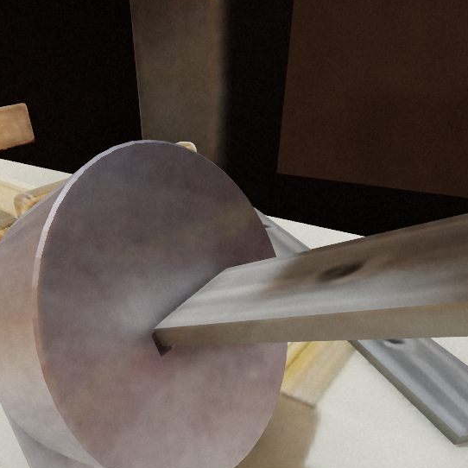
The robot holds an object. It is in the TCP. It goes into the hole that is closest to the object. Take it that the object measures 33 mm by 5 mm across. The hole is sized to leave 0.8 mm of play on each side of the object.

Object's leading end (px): [197, 302]
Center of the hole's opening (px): [197, 312]
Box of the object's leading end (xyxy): [153, 266, 233, 346]
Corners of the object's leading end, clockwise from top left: [153, 328], [226, 266], [233, 282], [162, 346]
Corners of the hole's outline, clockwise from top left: [150, 333], [228, 275], [235, 295], [161, 357]
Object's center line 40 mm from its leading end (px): [360, 278]
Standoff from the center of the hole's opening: 0.0014 m
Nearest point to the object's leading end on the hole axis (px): [201, 312]
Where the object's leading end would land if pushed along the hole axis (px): [193, 303]
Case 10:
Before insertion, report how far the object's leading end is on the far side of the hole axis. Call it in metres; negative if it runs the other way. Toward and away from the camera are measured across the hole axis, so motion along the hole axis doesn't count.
-0.0011
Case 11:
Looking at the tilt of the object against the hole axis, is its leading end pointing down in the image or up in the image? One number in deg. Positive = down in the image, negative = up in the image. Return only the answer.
-0.4
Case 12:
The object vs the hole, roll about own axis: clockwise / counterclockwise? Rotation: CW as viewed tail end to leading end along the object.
Counterclockwise
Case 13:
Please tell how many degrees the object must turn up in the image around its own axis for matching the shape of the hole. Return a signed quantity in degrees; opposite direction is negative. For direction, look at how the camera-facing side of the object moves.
2.9
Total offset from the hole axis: 0.0027 m
